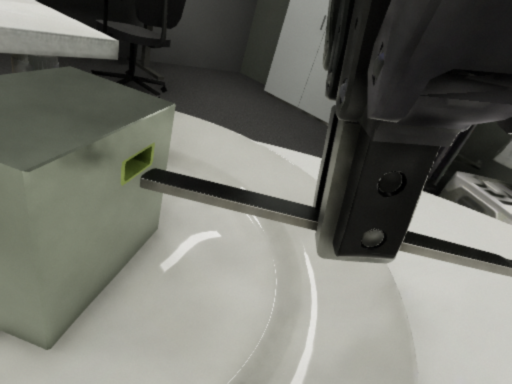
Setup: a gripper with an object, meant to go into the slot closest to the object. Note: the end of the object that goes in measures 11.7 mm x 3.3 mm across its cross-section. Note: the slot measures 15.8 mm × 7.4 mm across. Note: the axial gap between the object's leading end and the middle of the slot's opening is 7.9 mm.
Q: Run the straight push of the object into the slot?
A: Not yet. Tilt the object's tail end 6° toward the bottom of the picture and 3° nearer to the camera, pivoting on its leading end. Twist it 10° anticlockwise, as seen from its tail end. Move the object 3.2 mm toward the top of the picture and 9.3 mm further from the camera. Then guide it straight in.
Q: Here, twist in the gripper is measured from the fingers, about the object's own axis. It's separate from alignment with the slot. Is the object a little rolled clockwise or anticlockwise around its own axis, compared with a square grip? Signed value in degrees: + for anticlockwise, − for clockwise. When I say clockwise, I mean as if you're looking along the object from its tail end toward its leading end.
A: -9
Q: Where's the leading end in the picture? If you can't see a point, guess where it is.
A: (145, 176)
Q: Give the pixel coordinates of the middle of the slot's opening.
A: (138, 163)
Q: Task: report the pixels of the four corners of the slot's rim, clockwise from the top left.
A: (125, 162), (152, 145), (150, 163), (124, 182)
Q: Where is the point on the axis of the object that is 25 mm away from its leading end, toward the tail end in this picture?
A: (227, 197)
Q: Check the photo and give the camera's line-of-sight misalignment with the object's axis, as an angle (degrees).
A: 70°
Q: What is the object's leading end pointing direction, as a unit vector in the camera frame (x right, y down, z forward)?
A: [-0.97, -0.24, -0.01]
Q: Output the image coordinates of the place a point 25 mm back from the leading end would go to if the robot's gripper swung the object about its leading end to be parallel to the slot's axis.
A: (223, 205)
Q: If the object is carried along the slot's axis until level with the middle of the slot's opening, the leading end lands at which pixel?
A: (121, 167)
